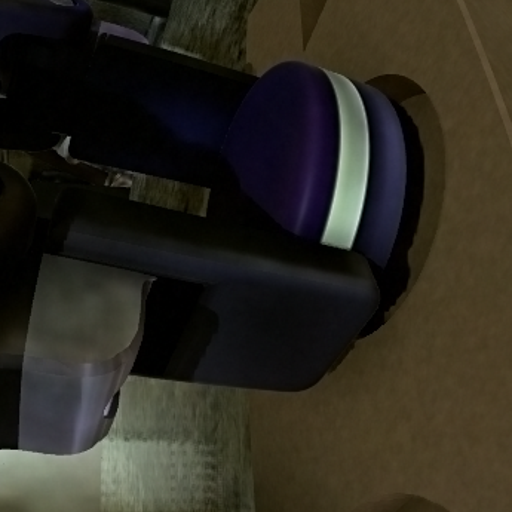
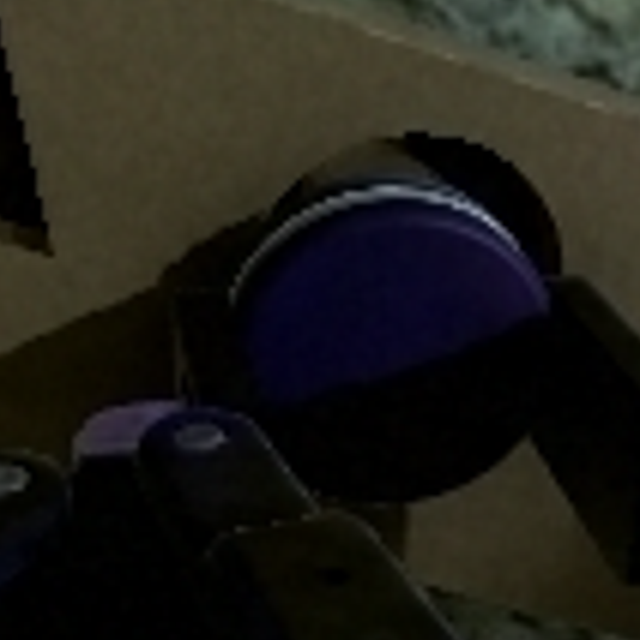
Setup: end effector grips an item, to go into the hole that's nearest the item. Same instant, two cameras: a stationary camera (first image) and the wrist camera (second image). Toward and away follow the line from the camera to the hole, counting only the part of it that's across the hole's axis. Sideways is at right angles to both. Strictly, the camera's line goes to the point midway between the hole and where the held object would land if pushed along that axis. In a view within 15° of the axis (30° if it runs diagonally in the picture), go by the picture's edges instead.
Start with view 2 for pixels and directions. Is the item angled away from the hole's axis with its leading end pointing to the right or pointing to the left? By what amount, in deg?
0.1 deg right
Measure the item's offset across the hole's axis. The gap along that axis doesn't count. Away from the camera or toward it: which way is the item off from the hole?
away
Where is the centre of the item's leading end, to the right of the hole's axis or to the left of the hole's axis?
left
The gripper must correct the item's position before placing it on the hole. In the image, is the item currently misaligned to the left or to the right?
To the left
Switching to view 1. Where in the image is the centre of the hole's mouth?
x=352, y=204
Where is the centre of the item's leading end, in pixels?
x=329, y=207
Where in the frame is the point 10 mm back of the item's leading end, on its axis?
x=271, y=193
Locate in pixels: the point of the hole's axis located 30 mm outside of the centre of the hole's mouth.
x=153, y=155
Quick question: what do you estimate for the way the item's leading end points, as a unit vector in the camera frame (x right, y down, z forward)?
[0.85, 0.18, 0.50]
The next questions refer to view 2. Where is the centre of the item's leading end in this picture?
x=371, y=319
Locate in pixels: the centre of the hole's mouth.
x=404, y=285
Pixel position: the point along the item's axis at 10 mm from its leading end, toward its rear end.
x=387, y=351
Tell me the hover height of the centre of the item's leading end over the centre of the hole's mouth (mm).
0.6
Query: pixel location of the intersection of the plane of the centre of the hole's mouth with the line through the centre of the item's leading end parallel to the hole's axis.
x=370, y=317
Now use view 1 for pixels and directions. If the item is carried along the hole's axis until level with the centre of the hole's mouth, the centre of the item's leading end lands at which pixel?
x=332, y=208
